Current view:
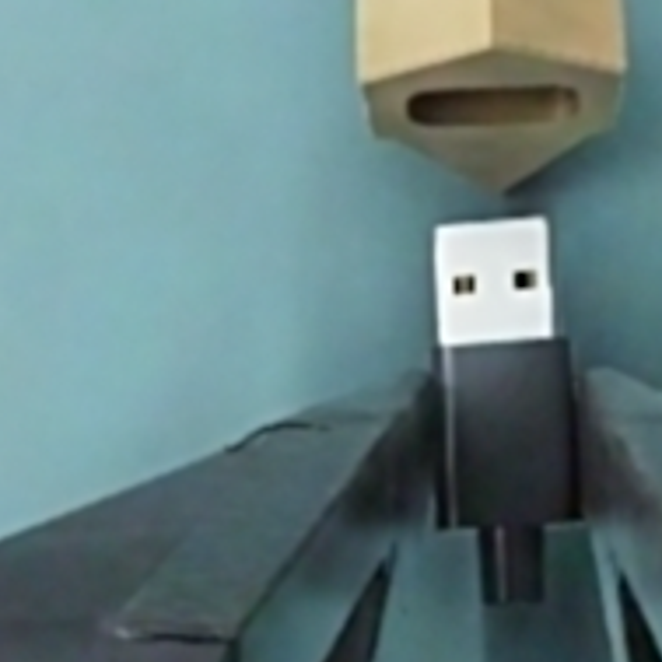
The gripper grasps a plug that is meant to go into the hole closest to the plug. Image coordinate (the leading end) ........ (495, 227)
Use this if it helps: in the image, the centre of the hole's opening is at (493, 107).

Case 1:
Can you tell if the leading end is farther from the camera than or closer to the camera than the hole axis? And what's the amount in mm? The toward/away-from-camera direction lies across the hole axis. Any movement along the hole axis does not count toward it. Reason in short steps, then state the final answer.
Leading end at (495, 227), hole at (493, 107)
Gap along the axis ≈ 9.9 mm
Pushed straight in, it lands at (492, 136)
Its miss has a component of 29.5 px farther from the camera
Scale that way ≈ 3.67 px/mm
Offset = 29.5 / 3.67 = 8.0 mm
=> 8.0 mm farther

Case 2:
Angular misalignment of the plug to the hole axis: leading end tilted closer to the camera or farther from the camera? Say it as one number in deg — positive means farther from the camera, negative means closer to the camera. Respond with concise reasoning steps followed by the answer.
If it were straight, the plug would be seen about 72° from end-on
It's seen about 77° from end-on
Its back end leans 77 - 72 = 5° farther from the camera, so its leading end points closer to the camera
=> -5

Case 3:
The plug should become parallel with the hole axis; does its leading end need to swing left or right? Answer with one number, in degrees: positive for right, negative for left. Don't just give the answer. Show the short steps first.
Leading end at (495, 227)
30 mm back along its center line: (510, 530)
If it were straight, that would be at (507, 527)
The difference has a component of 3.0 px right
At about 10.43 px/mm, that's 3.0 / 10.43 = 0.3 mm
Its back end leans asin(0.3 / 30) = 1° that way, so its leading end points left
=> +1

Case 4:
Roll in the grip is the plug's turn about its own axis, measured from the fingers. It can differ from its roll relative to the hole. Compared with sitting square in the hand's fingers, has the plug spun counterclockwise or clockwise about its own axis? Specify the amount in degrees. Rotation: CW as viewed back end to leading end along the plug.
9° counterclockwise

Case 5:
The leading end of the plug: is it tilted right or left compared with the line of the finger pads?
Left

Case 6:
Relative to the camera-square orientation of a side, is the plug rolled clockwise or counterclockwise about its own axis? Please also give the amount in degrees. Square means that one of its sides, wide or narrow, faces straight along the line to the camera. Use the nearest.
10° counterclockwise
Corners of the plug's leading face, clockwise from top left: (432, 228), (550, 217), (557, 227), (442, 237)
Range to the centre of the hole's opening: 16.3 cm
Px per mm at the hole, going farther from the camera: 3.8
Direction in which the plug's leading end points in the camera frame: [-0.05, -0.97, 0.24]
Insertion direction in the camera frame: [-0.04, -0.94, 0.33]
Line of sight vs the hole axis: 68°
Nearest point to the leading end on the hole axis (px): (496, 201)
